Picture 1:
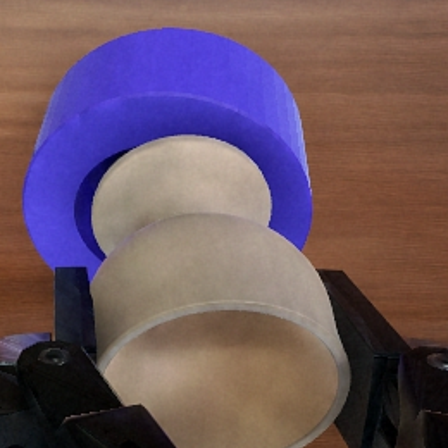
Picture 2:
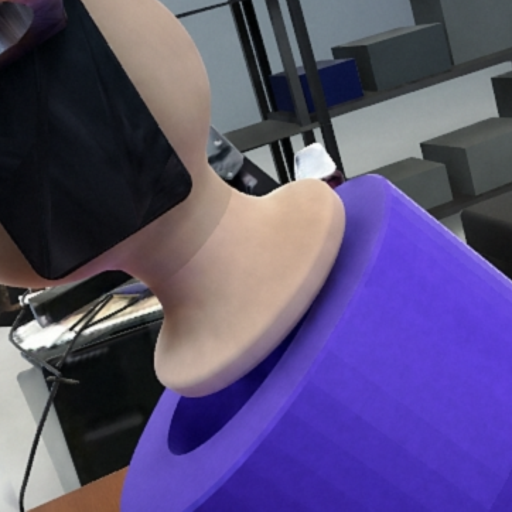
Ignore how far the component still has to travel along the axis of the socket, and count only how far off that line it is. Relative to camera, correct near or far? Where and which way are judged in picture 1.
Far
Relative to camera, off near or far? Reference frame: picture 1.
Near
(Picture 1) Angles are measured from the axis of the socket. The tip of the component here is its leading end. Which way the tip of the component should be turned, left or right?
It should be turned to the right.
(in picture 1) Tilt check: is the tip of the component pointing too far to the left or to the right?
left
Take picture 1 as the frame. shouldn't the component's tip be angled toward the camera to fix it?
yes
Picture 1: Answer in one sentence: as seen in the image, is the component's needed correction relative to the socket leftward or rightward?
Its needed correction is leftward.
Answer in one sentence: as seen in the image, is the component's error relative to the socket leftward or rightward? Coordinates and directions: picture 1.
Its error is rightward.
